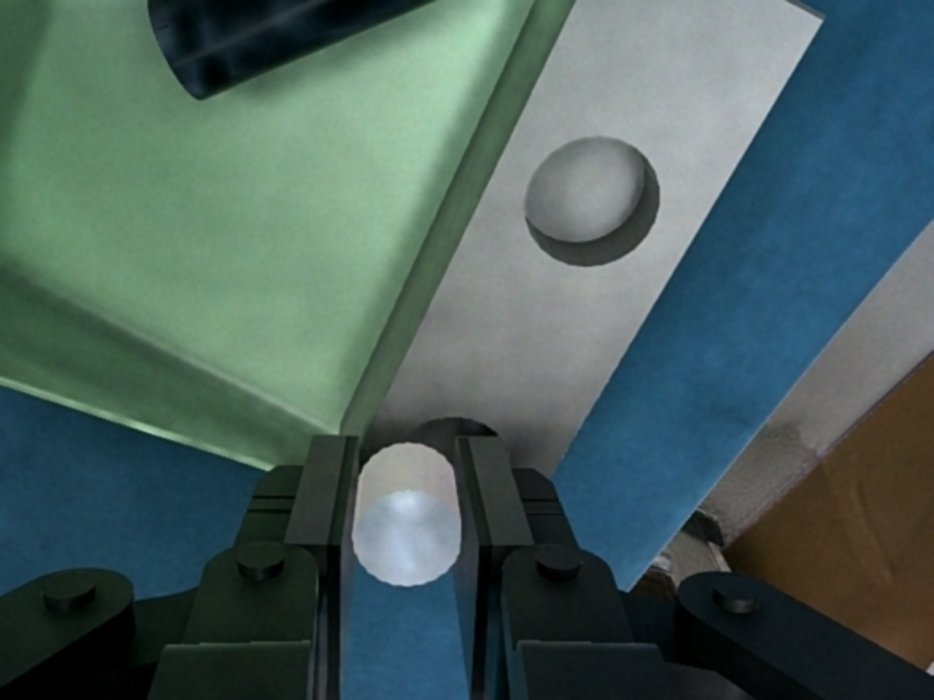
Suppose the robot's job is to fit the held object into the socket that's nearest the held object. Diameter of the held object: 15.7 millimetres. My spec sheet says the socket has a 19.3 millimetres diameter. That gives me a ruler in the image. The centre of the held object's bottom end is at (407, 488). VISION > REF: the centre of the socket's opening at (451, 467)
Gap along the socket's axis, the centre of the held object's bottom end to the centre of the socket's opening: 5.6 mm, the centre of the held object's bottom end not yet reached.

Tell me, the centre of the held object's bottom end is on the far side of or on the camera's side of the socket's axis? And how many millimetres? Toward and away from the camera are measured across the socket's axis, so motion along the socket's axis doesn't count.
0 mm
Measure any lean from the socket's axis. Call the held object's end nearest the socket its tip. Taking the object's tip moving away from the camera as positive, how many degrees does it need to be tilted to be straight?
-10°
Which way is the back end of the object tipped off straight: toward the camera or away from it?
The back end is tipped toward the camera.
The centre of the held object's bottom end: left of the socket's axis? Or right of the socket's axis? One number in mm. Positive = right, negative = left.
-7
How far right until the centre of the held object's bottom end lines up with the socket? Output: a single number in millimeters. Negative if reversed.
7
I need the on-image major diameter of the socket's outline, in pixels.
119
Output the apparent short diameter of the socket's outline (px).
97
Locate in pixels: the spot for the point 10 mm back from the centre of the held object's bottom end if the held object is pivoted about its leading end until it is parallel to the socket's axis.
(408, 528)
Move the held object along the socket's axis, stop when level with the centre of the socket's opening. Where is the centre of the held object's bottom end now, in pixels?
(407, 467)
